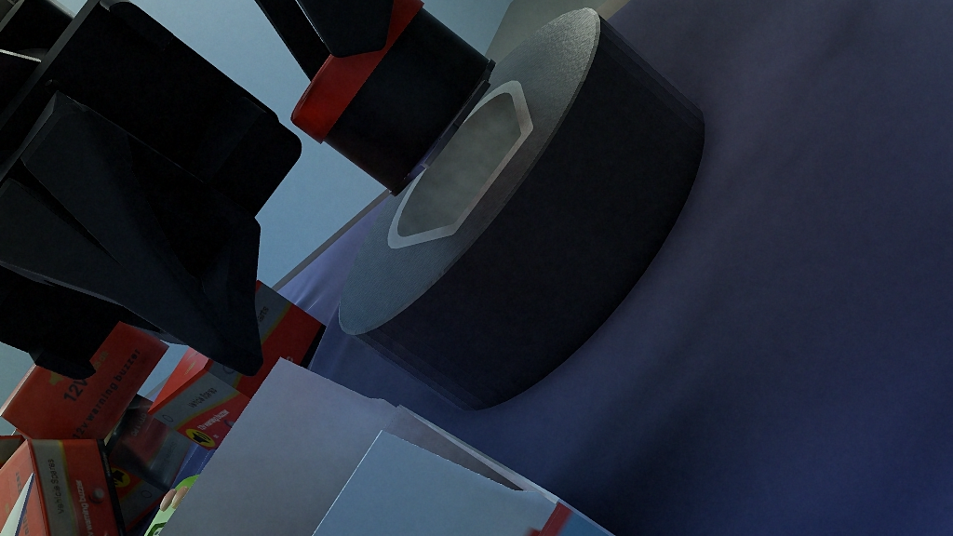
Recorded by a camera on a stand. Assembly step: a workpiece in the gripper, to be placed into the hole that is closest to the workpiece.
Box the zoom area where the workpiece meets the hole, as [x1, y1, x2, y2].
[270, 0, 620, 350]
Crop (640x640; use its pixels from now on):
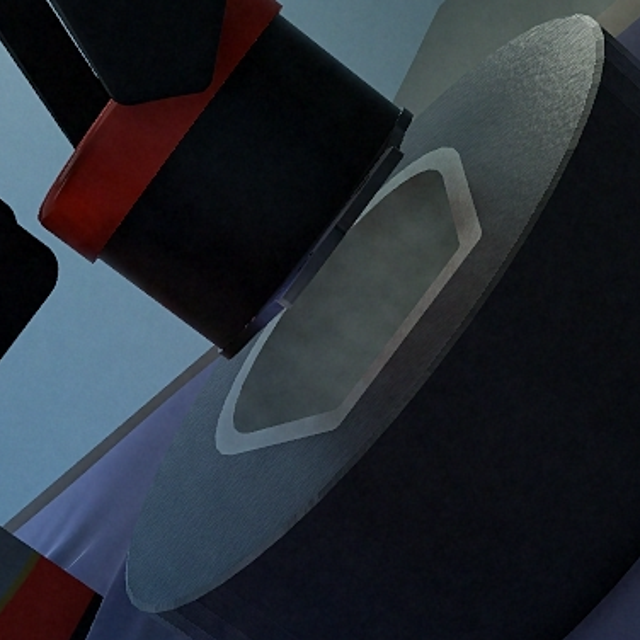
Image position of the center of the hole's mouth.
(345, 304)
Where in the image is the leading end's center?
(323, 236)
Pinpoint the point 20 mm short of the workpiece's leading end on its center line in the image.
(224, 160)
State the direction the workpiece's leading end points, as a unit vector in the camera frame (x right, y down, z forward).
[0.79, 0.59, 0.18]
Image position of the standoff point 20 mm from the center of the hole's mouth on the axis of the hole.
(250, 229)
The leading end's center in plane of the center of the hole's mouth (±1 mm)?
No
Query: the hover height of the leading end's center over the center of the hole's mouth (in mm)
9.8 mm
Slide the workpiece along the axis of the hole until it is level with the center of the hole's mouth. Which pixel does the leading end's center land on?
(369, 273)
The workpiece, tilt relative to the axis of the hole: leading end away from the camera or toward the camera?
Toward
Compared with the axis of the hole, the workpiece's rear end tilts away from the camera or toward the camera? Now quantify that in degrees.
Away, 8 degrees
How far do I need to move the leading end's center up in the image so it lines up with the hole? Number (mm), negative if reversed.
-6.5
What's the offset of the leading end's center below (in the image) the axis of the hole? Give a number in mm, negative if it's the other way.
-6.5
